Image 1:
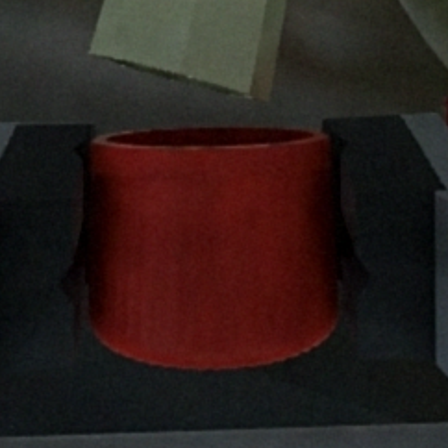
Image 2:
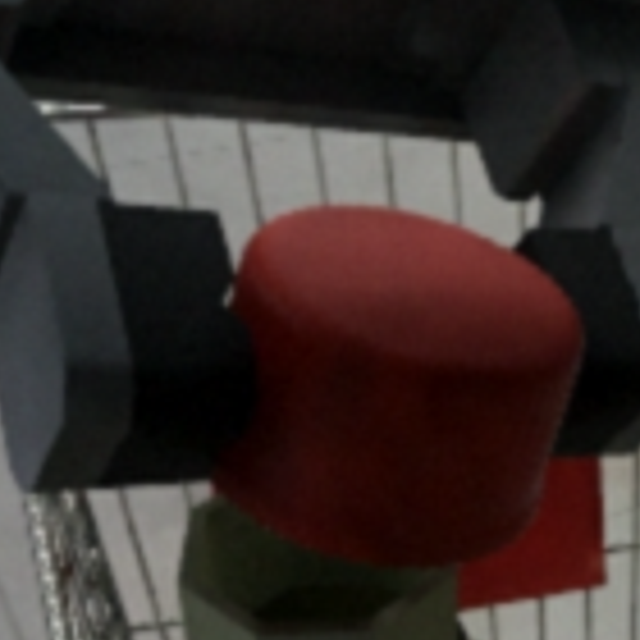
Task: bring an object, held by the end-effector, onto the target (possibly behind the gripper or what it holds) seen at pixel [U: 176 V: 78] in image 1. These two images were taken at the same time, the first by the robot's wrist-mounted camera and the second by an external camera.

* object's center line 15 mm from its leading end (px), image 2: (412, 320)
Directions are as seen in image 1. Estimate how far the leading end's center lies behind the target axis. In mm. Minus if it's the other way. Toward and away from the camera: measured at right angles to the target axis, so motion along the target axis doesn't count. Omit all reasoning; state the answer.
-2
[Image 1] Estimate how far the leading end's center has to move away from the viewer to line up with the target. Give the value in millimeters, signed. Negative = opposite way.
2
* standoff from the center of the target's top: 6 mm
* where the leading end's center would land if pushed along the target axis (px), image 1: (219, 89)
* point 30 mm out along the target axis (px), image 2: (297, 247)
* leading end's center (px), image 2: (372, 460)
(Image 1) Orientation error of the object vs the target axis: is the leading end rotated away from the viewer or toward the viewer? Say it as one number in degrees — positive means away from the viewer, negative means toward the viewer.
-3
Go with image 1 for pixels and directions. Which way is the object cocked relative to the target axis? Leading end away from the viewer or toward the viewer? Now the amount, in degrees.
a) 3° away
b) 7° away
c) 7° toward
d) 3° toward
d
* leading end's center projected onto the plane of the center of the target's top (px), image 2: (374, 508)
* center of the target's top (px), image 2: (321, 541)
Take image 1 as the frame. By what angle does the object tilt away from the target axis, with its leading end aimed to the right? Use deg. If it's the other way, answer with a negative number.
-15
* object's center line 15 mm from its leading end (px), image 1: (213, 279)
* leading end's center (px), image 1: (209, 135)
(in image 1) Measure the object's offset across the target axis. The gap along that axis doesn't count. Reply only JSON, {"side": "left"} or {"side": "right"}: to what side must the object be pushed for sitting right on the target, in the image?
{"side": "left"}
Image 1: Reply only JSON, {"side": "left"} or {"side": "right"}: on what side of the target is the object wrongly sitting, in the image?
{"side": "right"}
